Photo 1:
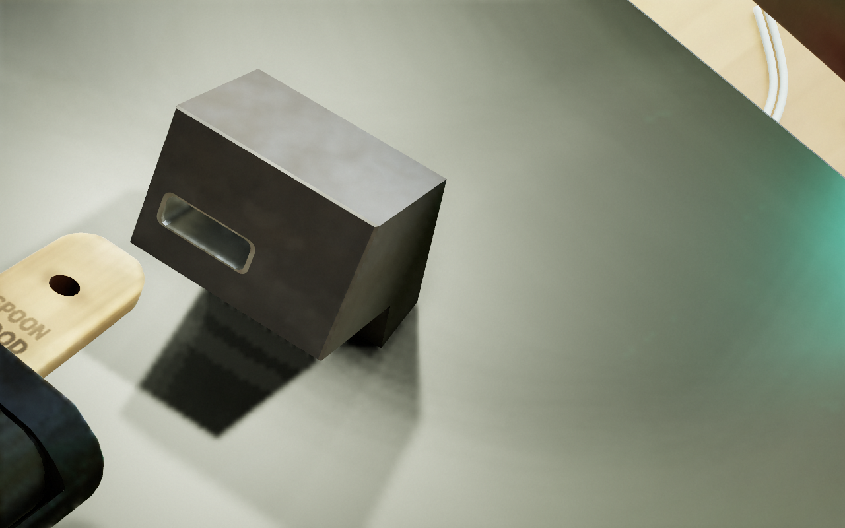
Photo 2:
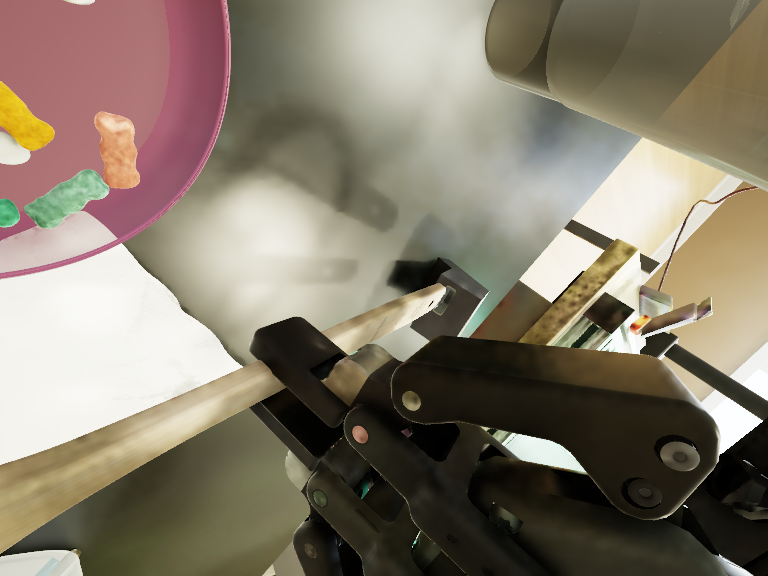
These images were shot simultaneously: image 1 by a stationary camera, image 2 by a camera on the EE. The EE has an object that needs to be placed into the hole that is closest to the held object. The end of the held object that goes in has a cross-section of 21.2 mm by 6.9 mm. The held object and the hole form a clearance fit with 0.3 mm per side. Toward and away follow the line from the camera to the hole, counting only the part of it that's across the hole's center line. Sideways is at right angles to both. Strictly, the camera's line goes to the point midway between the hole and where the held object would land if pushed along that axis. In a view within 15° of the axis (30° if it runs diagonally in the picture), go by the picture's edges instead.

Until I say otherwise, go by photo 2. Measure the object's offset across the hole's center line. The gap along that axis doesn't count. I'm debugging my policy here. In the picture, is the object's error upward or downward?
Upward

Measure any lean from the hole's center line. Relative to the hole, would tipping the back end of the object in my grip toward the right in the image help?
Yes

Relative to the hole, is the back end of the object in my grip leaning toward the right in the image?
No

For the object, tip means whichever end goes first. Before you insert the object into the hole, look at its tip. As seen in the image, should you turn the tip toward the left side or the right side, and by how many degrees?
The left side, 4 degrees

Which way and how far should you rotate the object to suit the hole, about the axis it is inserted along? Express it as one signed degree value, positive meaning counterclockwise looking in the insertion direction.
+3°
